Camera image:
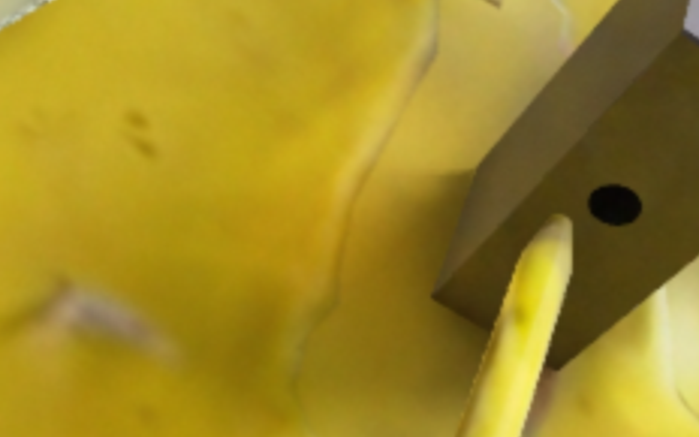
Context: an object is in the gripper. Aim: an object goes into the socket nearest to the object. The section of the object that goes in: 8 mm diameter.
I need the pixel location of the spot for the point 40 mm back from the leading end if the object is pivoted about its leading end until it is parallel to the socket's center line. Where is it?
[500, 423]
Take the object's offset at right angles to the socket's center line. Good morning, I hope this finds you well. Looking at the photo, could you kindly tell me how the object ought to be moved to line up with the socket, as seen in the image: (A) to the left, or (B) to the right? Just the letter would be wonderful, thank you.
B
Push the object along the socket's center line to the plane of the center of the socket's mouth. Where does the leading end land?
[578, 158]
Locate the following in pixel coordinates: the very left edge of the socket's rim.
[588, 198]
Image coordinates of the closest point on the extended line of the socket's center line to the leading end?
[597, 271]
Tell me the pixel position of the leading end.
[559, 224]
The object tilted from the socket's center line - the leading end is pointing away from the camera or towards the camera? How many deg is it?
away, 10 deg
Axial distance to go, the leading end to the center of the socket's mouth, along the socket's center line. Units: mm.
16 mm
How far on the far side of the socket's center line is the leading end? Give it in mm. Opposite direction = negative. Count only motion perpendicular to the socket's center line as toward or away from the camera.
-8
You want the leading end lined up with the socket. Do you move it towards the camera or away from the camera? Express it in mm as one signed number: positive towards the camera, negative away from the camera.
-8
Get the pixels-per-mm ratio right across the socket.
6.0
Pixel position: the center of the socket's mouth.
[614, 205]
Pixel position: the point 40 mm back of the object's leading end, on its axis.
[503, 387]
